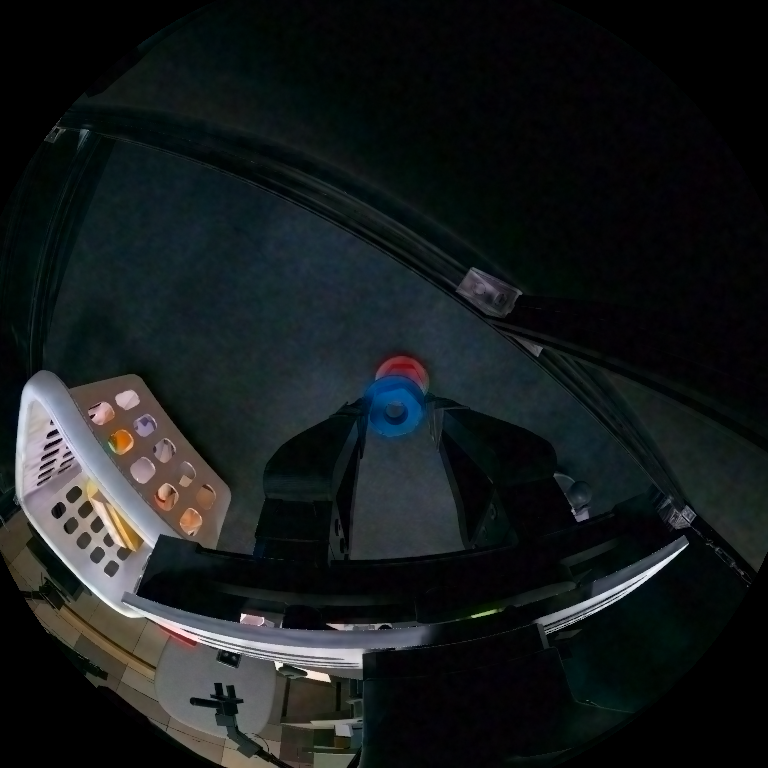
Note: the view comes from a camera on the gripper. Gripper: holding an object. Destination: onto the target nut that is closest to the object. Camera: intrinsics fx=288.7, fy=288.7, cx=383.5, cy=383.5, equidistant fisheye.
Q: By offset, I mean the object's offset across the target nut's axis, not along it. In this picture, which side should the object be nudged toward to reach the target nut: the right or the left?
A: It should be nudged toward the right.
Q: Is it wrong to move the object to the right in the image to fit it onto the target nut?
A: No
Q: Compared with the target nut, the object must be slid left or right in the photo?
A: Right
